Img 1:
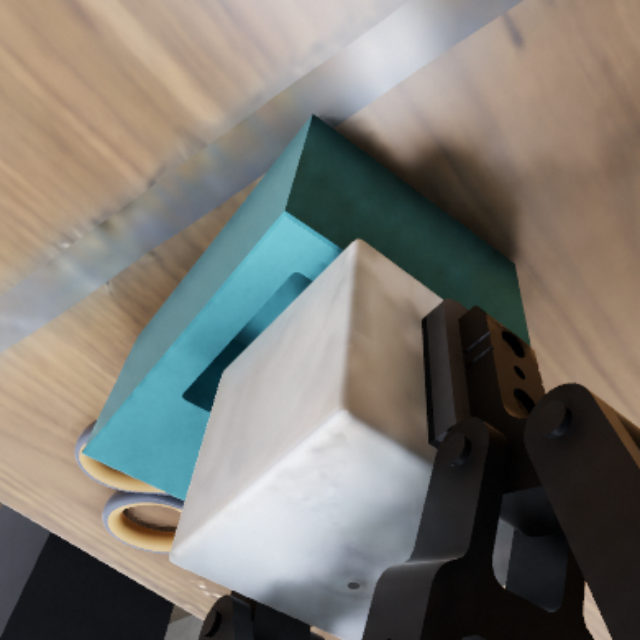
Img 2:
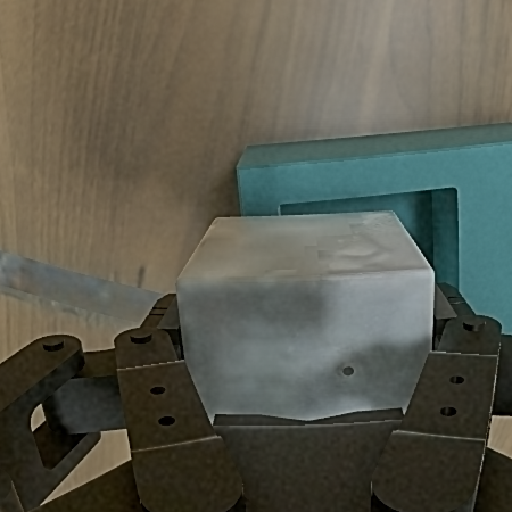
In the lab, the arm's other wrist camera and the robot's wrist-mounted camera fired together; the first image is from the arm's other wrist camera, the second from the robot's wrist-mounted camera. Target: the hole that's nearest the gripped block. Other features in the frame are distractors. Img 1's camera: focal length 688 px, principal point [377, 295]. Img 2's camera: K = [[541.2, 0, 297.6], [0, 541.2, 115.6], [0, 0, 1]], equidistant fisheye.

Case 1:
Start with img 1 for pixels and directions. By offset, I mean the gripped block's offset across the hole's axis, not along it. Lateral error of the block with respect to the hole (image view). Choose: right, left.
Right

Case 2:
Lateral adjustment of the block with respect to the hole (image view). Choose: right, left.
Left

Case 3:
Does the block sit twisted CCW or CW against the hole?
It sits twisted 2° CW.

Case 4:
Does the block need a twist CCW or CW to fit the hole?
It needs a 2° twist CCW.

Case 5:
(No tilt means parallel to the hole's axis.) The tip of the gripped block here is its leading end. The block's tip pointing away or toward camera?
away

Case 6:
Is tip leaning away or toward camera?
away

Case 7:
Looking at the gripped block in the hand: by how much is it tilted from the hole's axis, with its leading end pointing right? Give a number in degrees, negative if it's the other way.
-1

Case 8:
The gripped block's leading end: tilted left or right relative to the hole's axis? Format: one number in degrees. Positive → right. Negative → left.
-1

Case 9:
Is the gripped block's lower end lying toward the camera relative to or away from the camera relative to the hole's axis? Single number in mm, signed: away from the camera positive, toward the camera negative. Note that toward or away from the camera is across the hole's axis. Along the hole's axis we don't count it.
-18.6

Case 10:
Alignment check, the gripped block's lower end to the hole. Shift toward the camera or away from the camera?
Away
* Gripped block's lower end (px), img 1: [371, 365]
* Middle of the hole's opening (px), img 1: [322, 390]
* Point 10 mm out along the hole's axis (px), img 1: [318, 417]
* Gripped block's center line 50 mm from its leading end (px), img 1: [365, 542]
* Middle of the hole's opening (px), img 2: [374, 281]
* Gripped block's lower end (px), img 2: [307, 297]
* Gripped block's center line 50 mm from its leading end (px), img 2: [309, 382]
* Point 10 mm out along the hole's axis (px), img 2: [379, 293]
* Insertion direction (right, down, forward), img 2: [-0.03, -0.07, 1.00]
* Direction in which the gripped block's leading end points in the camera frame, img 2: [0.01, -0.07, 1.00]
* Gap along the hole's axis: 7.4 mm
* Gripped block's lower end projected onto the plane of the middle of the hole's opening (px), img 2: [306, 288]
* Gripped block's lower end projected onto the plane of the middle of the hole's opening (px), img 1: [373, 345]
